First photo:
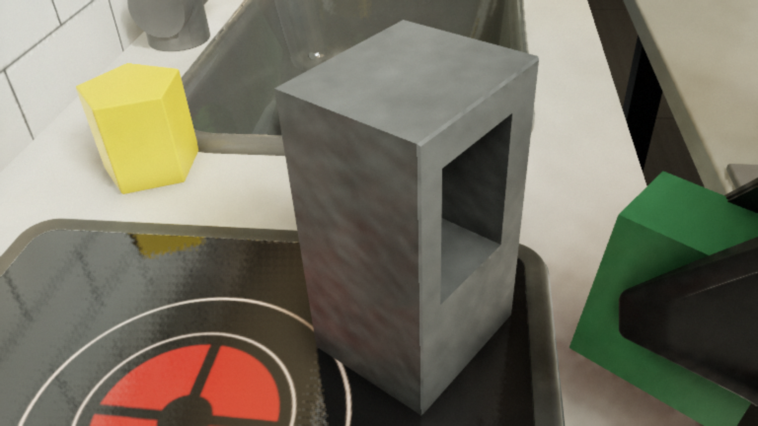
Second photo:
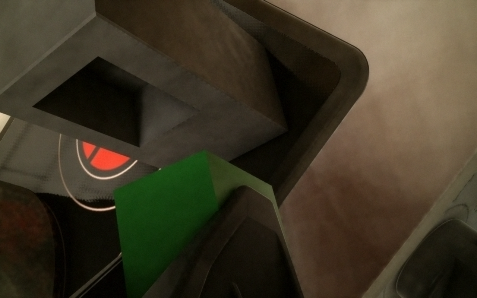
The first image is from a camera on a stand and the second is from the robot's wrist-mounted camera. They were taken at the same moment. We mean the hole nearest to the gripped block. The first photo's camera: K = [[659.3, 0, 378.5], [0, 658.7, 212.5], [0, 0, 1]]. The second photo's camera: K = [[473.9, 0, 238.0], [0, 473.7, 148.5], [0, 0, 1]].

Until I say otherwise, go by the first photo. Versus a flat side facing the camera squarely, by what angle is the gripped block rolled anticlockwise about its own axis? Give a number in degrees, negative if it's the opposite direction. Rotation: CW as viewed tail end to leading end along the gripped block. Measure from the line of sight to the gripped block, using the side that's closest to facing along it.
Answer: 34
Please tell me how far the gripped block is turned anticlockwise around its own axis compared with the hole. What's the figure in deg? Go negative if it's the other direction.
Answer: -8
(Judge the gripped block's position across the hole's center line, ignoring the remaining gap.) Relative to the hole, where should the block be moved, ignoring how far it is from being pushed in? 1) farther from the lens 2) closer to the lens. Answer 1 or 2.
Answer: 2
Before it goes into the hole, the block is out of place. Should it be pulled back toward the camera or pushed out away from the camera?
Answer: Pulled back
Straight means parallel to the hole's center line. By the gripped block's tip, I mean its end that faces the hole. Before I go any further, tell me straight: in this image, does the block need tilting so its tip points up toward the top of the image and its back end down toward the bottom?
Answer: No
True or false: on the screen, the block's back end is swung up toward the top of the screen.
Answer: False
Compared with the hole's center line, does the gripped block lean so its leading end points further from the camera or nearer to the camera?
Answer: nearer
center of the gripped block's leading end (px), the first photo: (615, 260)
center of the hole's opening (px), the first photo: (475, 211)
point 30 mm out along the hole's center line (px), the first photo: (595, 263)
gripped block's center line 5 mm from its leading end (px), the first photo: (635, 270)
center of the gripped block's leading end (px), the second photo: (200, 187)
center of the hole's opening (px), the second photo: (122, 108)
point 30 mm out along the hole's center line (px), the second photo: (131, 203)
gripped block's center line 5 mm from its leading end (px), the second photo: (203, 205)
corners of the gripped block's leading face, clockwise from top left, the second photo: (113, 190), (205, 149), (271, 185), (196, 215)
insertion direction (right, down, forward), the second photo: [-0.19, -0.87, 0.46]
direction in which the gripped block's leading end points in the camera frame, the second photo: [-0.23, -0.89, 0.40]
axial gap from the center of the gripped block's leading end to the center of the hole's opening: 29.4 mm
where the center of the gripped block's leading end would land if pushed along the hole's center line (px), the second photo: (184, 97)
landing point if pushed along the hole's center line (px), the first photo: (506, 214)
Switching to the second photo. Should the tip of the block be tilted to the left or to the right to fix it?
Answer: The tip should be tilted to the right.
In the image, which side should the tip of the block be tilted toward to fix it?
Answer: Right
